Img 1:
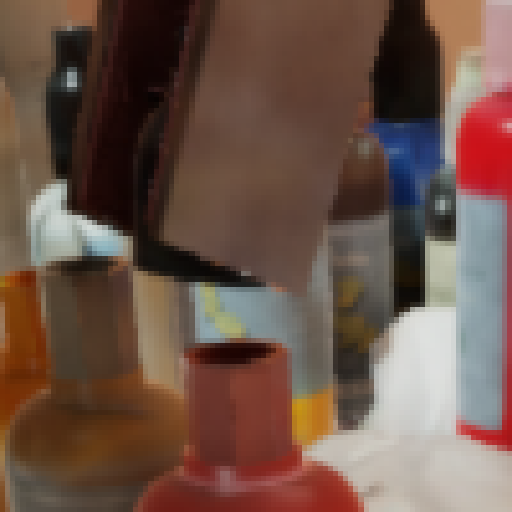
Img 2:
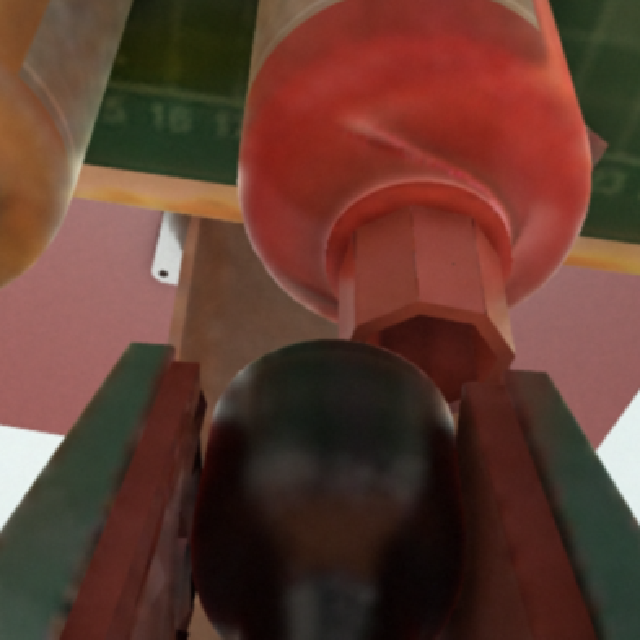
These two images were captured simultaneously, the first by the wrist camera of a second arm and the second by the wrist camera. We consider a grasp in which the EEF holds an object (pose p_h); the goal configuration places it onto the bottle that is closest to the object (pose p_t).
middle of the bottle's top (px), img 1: (235, 352)
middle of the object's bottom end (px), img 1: (200, 277)
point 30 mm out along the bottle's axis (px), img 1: (214, 80)
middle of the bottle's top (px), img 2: (426, 364)
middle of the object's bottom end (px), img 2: (332, 437)
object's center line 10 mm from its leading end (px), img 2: (329, 526)
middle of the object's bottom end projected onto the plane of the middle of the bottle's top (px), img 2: (333, 364)
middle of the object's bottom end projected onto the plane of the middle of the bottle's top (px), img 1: (206, 341)

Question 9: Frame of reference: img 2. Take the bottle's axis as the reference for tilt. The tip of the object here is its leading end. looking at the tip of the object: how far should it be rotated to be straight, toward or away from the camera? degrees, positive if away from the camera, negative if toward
-12°
